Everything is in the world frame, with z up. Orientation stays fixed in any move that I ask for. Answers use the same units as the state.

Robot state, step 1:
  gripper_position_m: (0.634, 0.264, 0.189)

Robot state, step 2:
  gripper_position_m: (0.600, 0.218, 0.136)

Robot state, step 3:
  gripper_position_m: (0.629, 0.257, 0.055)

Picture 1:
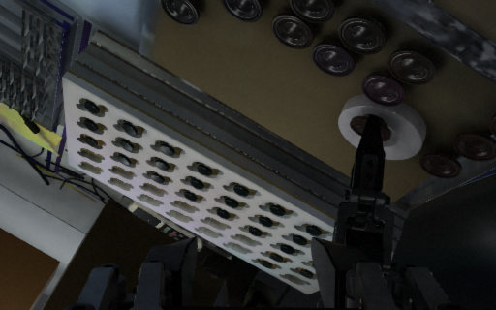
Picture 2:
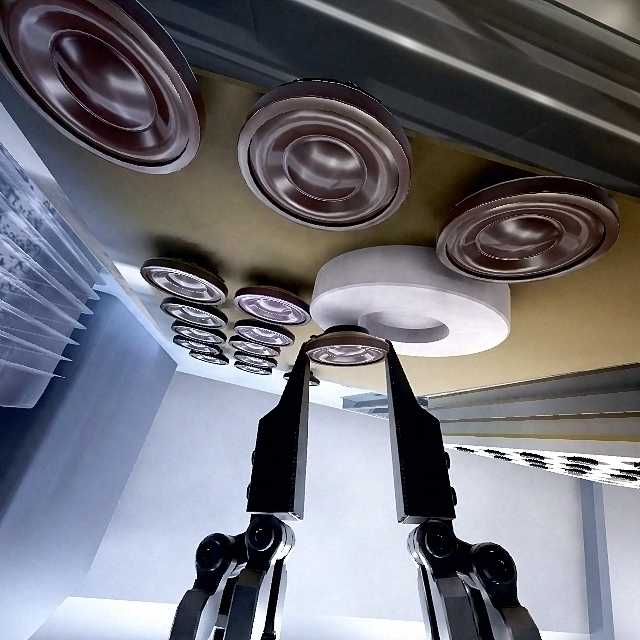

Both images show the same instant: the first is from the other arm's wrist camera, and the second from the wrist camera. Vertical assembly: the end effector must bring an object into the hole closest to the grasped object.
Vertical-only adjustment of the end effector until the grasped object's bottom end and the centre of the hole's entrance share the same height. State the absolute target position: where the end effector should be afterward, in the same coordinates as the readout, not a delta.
(0.629, 0.257, 0.053)
